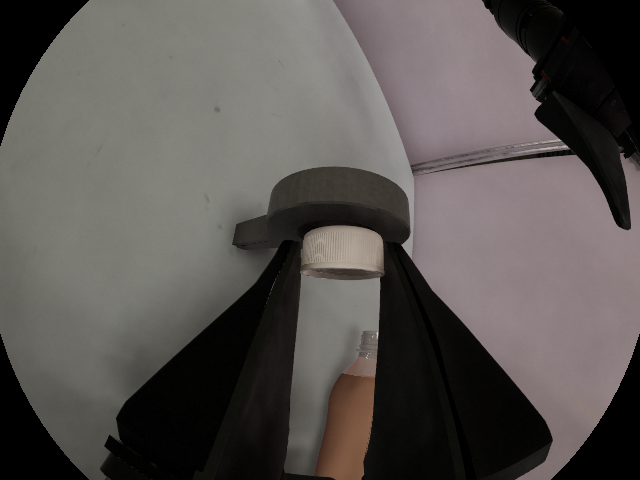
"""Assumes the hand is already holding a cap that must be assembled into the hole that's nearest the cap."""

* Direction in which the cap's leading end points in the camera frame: [0.06, -0.96, 0.28]
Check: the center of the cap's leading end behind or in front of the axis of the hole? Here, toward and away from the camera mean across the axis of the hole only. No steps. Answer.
In front
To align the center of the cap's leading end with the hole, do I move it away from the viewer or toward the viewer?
Away
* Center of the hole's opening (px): (337, 236)
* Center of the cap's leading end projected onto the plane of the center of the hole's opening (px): (343, 232)
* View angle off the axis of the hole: 70.7°
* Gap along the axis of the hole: 0.19 cm
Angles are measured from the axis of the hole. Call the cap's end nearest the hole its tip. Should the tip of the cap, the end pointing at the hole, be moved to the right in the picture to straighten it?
Yes
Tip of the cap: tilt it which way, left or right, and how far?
1.7° to the right
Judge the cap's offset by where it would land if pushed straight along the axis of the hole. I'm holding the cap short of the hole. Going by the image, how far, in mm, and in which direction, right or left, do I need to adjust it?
2.3 mm, left
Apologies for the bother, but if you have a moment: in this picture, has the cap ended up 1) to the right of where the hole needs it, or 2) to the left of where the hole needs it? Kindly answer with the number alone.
1
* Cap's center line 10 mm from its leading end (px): (342, 264)
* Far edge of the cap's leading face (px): (342, 247)
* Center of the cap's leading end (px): (343, 237)
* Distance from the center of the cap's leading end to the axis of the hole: 0.51 cm
